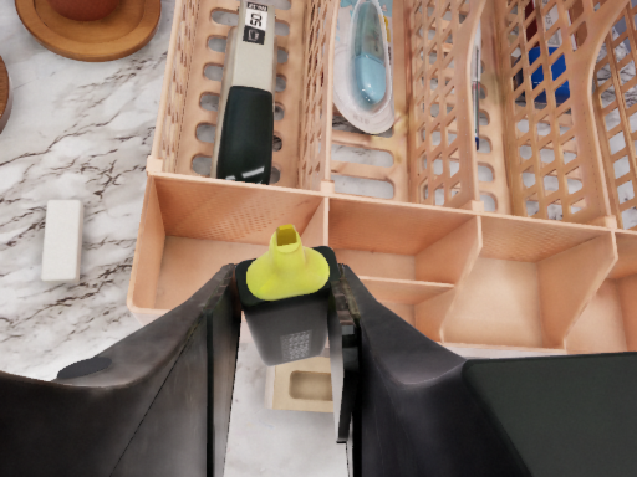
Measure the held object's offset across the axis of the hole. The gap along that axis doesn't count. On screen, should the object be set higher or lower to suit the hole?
lower
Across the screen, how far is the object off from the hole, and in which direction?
25 mm to the left
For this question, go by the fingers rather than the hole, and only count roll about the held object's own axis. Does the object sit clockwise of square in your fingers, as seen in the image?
No
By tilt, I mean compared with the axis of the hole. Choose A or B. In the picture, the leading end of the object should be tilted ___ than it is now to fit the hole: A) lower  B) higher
B
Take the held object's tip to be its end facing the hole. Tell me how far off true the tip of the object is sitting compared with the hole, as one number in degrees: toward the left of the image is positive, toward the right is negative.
-11°
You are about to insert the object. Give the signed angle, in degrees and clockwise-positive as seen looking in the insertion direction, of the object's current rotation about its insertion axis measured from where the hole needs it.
-15°
